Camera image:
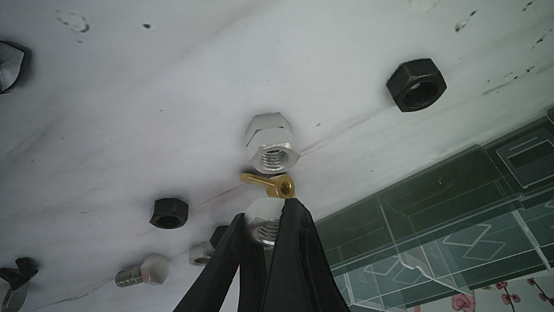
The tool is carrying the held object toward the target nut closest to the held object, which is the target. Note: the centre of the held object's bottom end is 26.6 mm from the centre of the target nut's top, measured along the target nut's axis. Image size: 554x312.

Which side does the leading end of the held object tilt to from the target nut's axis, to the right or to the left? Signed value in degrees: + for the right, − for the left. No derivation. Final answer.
10
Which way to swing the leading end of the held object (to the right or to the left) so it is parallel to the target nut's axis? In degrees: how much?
10° left
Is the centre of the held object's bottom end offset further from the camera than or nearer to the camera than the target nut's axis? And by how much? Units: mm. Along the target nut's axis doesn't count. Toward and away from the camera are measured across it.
3.3 mm further
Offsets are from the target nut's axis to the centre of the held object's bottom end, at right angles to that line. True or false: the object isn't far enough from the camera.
False
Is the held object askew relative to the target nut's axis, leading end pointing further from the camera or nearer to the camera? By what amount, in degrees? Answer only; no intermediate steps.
7° further
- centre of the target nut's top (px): (275, 160)
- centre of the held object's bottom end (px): (273, 212)
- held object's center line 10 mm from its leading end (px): (272, 231)
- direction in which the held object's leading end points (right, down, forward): [0.06, -0.71, 0.70]
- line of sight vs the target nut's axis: 53°
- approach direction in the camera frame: [-0.13, -0.78, 0.62]
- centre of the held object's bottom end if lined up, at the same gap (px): (282, 207)
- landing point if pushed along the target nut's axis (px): (267, 166)
